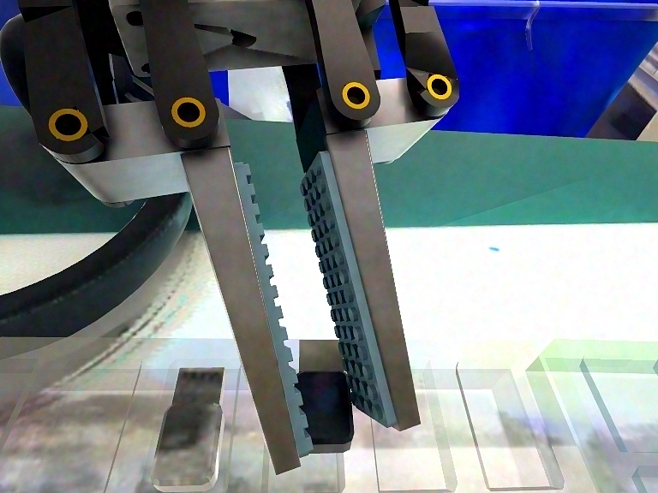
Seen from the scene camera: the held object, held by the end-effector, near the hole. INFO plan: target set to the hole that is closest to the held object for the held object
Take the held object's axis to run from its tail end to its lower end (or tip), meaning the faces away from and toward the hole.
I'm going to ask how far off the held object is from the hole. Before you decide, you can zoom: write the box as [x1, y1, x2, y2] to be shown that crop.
[200, 193, 500, 493]
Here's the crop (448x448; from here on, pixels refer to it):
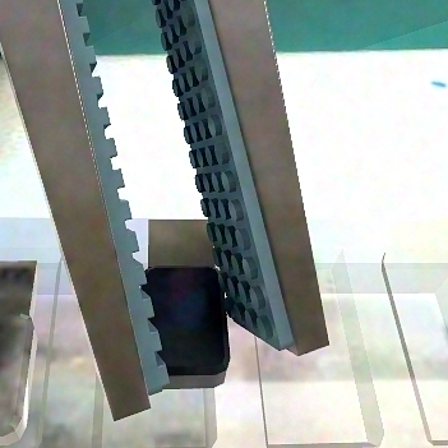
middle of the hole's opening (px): (155, 339)
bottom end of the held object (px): (181, 306)
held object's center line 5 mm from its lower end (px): (182, 292)
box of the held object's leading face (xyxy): [139, 236, 226, 392]
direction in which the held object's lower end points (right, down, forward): [-0.06, 0.73, 0.68]
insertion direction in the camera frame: [-0.08, 0.69, 0.72]
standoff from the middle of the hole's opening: 1.2 mm
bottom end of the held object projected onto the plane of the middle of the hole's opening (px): (180, 309)

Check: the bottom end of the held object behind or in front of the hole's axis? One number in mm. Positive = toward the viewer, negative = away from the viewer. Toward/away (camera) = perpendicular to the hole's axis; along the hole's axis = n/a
-5.9

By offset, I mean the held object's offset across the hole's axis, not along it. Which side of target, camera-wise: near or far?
Far.

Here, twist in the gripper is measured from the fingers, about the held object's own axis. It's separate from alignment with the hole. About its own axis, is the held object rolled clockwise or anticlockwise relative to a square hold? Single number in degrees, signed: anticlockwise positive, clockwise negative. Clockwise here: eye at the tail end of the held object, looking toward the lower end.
-17

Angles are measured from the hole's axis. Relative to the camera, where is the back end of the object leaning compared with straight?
Away from the camera
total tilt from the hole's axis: 4°
